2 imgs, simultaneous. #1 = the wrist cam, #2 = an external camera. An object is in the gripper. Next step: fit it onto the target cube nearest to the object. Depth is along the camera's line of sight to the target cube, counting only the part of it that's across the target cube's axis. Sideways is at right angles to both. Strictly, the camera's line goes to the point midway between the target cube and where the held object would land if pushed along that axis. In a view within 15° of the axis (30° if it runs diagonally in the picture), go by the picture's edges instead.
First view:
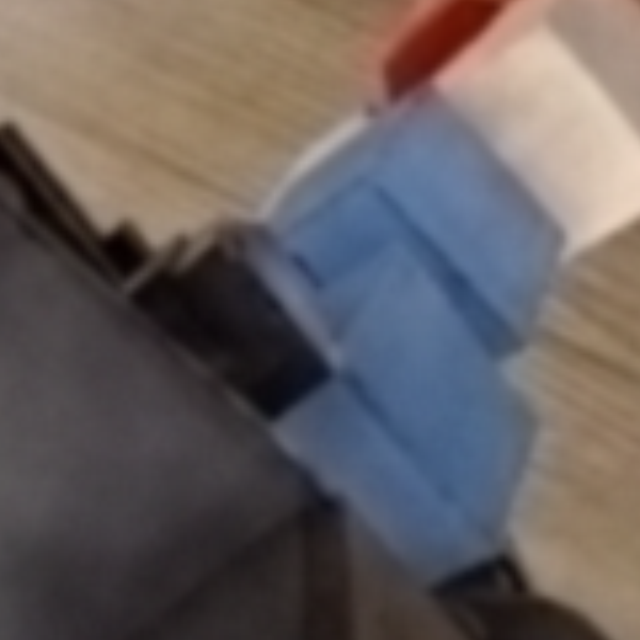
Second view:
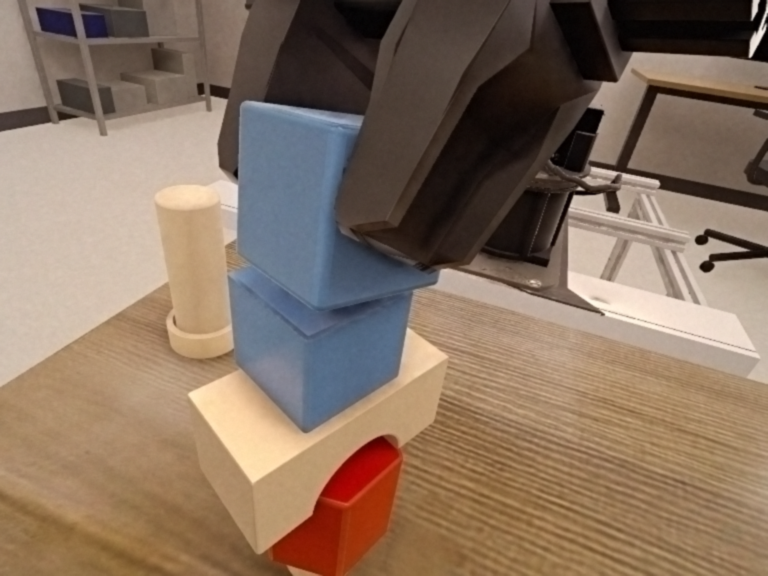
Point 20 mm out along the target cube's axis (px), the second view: (325, 194)
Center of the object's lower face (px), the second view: (338, 270)
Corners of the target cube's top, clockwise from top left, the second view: (224, 271), (332, 237), (416, 290), (306, 342)
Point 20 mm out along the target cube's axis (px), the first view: (311, 415)

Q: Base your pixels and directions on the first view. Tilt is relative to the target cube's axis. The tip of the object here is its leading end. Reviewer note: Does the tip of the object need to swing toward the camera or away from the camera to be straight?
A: The tip needs to swing 10° toward the camera.

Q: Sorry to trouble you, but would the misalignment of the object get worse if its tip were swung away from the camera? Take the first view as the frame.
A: Yes
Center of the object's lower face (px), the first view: (379, 389)
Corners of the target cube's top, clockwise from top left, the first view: (209, 286), (367, 170), (531, 349), (364, 444)
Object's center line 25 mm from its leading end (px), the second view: (354, 143)
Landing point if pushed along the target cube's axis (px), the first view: (394, 359)

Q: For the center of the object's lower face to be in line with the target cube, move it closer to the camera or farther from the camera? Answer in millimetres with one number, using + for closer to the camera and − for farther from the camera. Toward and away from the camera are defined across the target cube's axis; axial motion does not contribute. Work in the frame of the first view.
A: +4

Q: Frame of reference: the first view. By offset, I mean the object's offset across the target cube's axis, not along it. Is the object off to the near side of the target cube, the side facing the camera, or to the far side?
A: far

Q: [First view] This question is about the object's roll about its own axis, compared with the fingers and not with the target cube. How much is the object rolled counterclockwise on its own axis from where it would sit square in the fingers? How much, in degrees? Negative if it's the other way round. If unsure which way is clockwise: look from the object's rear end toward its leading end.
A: 0
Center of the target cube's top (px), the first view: (365, 317)
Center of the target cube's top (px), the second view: (321, 280)
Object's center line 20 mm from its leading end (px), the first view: (333, 473)

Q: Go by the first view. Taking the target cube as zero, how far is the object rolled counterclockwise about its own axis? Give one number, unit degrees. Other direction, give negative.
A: -3
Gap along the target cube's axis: 6 mm
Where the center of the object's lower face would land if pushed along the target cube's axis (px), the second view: (336, 296)
